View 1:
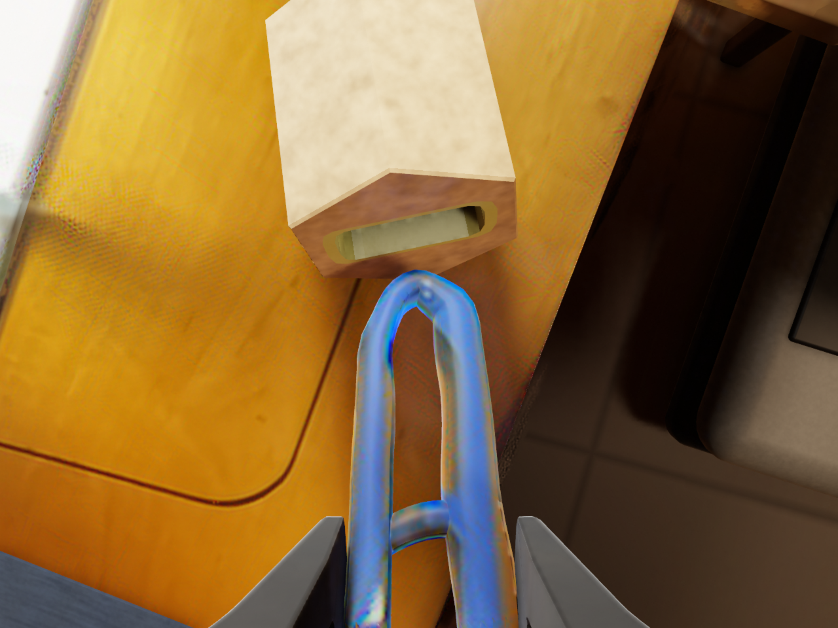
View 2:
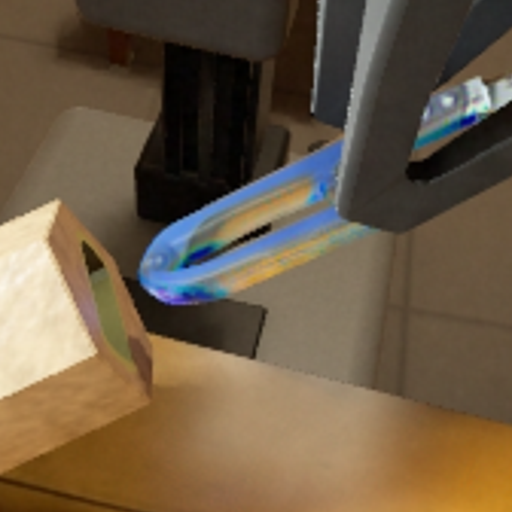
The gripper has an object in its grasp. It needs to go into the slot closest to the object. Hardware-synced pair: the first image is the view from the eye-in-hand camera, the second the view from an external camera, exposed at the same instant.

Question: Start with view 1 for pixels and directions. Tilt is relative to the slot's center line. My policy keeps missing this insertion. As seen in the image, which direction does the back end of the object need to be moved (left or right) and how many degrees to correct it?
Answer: Right, 8 degrees
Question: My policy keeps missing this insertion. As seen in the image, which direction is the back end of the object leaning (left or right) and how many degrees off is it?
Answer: Left, 8 degrees
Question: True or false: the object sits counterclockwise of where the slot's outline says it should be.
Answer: False.
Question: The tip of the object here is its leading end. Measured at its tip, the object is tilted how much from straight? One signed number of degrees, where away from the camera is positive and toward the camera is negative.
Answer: +8°
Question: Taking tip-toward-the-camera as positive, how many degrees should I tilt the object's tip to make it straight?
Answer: 8 degrees
